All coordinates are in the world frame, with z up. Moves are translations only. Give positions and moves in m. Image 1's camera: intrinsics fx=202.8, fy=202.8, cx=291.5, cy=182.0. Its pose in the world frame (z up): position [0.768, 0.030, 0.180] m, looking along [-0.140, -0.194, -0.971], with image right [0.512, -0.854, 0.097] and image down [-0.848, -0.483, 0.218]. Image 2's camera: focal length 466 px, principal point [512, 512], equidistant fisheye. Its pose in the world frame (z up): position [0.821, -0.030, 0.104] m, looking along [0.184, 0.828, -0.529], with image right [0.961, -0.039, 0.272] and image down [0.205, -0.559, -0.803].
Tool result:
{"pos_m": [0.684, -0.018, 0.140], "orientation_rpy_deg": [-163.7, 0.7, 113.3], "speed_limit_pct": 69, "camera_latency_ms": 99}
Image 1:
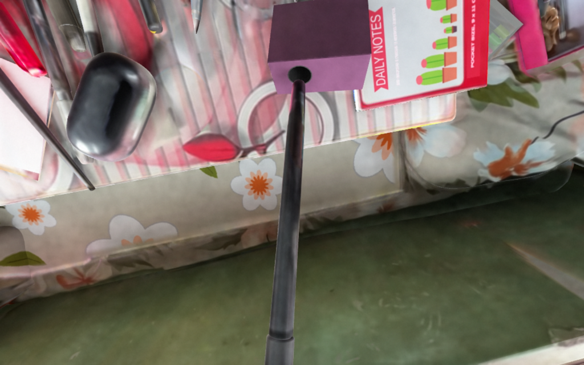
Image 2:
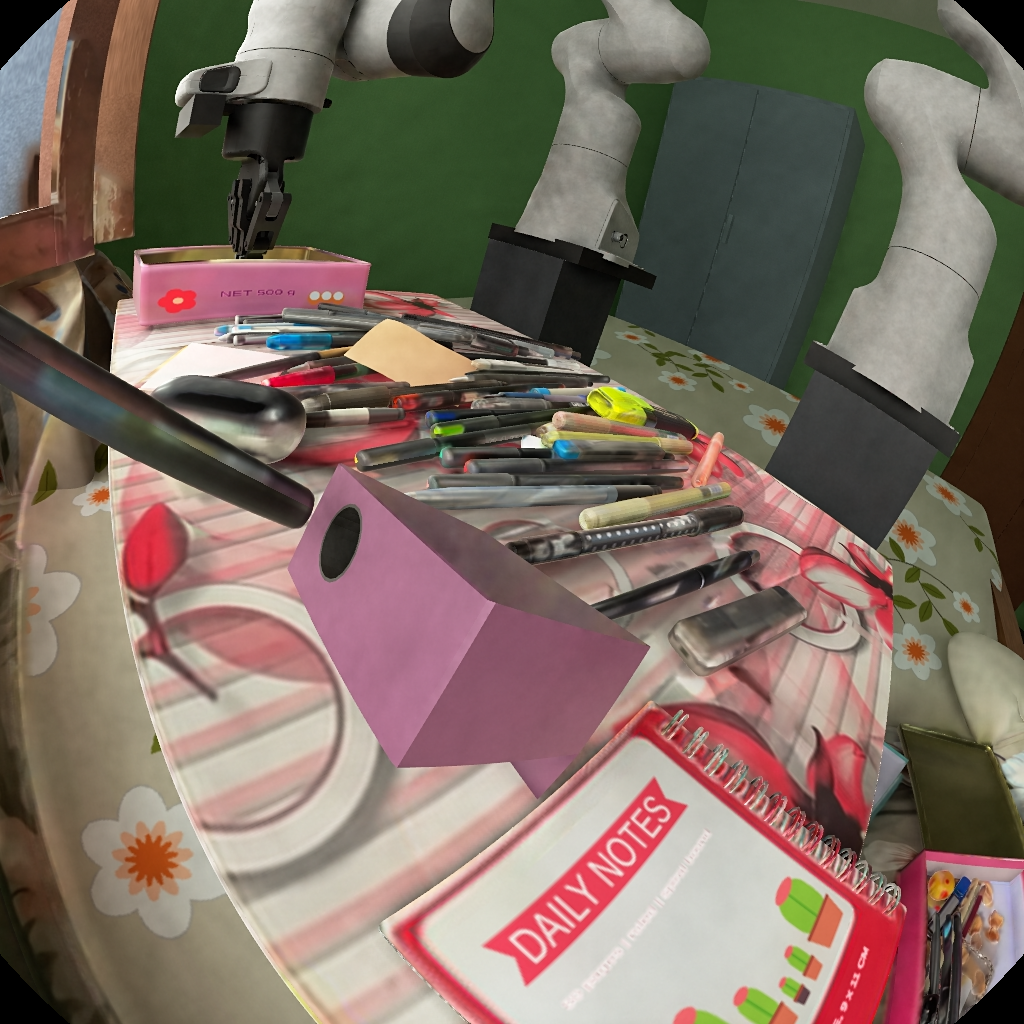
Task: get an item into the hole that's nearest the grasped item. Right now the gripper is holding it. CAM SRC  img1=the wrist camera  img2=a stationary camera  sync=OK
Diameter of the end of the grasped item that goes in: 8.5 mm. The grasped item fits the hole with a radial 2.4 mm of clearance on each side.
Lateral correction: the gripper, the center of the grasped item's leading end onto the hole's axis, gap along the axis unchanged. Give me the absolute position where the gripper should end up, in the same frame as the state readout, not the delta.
[0.683, -0.019, 0.137]
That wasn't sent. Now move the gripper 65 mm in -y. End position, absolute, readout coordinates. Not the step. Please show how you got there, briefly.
Now at [0.684, -0.018, 0.140]
Move by [0.000, -0.065, 0.000]
x: 0.684 + 0.000 = 0.684
y: -0.018 - 0.065 = -0.083
z: 0.140 + 0.000 = 0.140
Answer: [0.684, -0.083, 0.140]
